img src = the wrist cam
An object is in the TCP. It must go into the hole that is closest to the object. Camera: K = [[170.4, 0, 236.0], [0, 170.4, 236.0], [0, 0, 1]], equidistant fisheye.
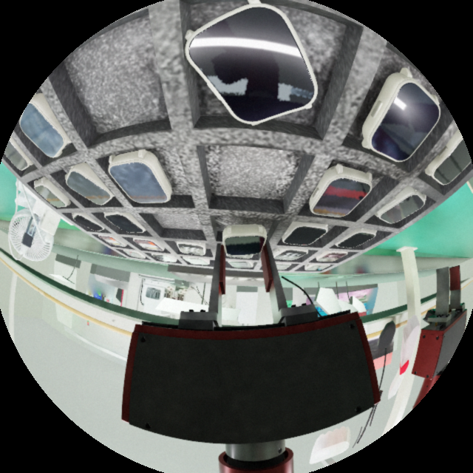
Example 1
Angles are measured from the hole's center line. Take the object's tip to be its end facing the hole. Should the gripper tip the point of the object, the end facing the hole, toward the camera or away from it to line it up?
Toward the camera
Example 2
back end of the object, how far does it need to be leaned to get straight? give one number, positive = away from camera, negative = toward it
+3.0°
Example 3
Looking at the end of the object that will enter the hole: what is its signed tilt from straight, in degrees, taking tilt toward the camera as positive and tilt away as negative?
-3.0°
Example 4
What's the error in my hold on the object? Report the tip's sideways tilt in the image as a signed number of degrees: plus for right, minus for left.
-5.4°
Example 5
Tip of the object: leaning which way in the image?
Left
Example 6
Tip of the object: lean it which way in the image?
Right
